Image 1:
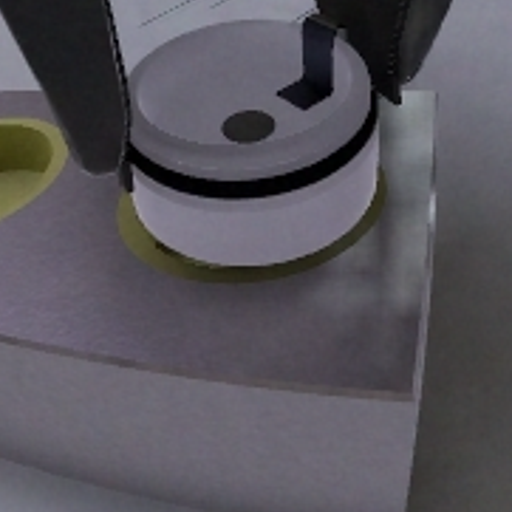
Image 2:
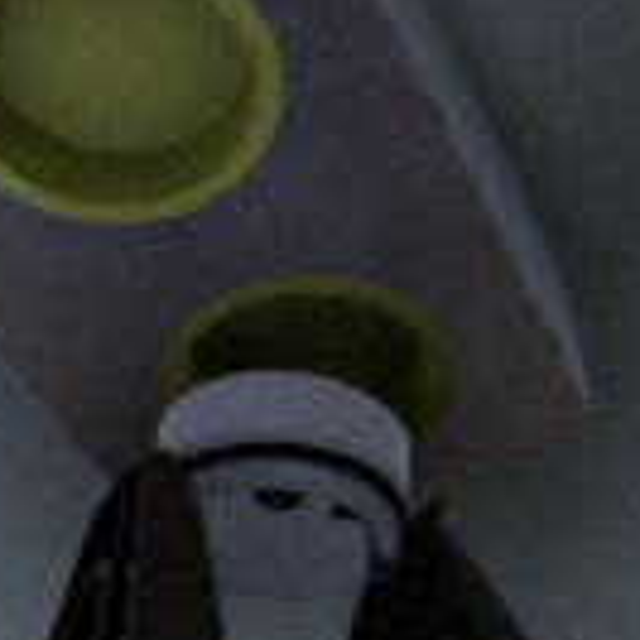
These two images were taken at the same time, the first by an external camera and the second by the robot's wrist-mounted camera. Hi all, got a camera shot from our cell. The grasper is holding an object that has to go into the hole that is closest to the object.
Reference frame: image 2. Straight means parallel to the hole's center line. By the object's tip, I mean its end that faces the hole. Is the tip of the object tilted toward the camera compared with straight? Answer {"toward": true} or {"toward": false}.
{"toward": true}

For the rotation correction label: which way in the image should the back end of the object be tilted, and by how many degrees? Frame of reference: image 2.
Right, 4°

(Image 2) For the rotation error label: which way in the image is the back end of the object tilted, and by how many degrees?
Left, 4°

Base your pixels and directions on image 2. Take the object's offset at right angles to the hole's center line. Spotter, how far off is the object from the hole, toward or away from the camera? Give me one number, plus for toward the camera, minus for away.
-3.8 mm

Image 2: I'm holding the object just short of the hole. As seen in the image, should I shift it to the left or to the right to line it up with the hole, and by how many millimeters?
To the right, 3.0 mm
